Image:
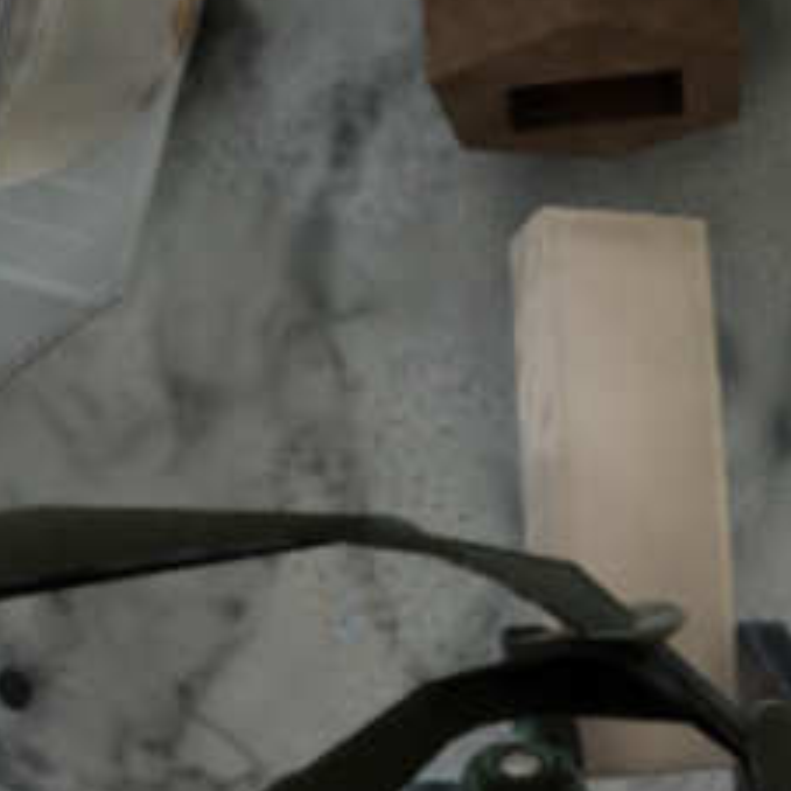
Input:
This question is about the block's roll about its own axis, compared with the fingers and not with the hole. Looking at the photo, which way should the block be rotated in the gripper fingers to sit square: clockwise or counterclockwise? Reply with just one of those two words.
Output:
counterclockwise
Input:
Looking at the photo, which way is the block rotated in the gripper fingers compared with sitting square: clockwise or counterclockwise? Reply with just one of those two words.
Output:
clockwise
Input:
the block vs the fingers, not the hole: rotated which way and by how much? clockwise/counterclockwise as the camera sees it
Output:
clockwise, 13°
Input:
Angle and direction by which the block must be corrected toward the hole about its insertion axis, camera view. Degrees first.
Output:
26° counterclockwise
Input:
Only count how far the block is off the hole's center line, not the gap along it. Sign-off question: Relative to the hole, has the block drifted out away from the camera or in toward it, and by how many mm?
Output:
In toward the camera, 3.0 mm
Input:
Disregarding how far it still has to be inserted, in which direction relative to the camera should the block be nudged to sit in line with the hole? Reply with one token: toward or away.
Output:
away
